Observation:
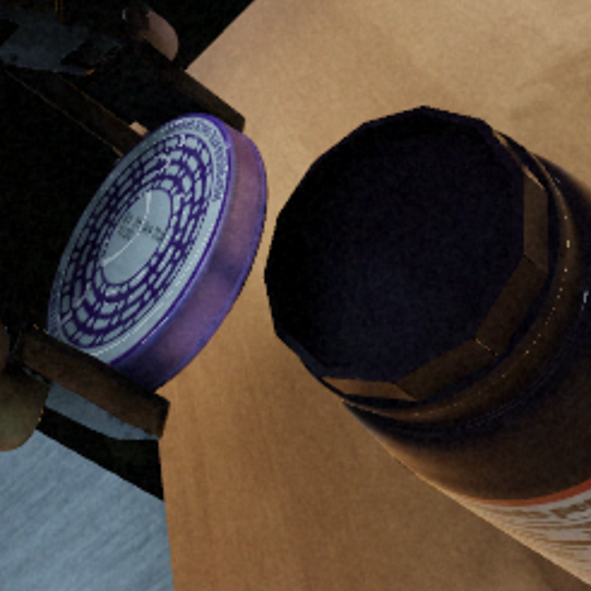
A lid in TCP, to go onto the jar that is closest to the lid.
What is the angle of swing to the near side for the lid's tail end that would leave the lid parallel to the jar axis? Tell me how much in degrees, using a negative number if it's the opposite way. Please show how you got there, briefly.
Leading end at (162, 252)
10 mm back along its center line: (129, 231)
If it were straight, that would be at (130, 230)
The difference has a component of 0.4 px to the far side
At about 2.07 px/mm, that's 0.4 / 2.07 = 0.2 mm
Its tail end leans asin(0.2 / 10) = 1° that way, so its leading end points to the near side
Final answer: +1
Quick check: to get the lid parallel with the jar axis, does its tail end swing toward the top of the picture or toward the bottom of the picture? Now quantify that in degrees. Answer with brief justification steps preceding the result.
Leading end at (162, 252)
10 mm back along its center line: (129, 231)
If it were straight, that would be at (130, 230)
The difference has a component of 0.5 px toward the bottom of the picture
At about 4.45 px/mm, that's 0.5 / 4.45 = 0.1 mm
Its tail end leans asin(0.1 / 10) = 1° that way, so its leading end points toward the top of the picture
Final answer: 1° up
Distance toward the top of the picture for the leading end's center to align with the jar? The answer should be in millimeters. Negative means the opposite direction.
+30.2
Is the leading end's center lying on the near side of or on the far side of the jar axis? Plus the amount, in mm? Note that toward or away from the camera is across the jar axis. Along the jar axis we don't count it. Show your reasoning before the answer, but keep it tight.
Leading end at (162, 252), jar at (375, 230)
Gap along the axis ≈ 18.7 mm
Pushed straight on, it lands at (220, 290)
Its miss has a component of 97.6 px to the far side
Scale that way ≈ 3.08 px/mm
Offset = 97.6 / 3.08 = 31.7 mm
Final answer: 31.7 mm to the far side
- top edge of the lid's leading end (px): (241, 132)
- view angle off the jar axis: 47°
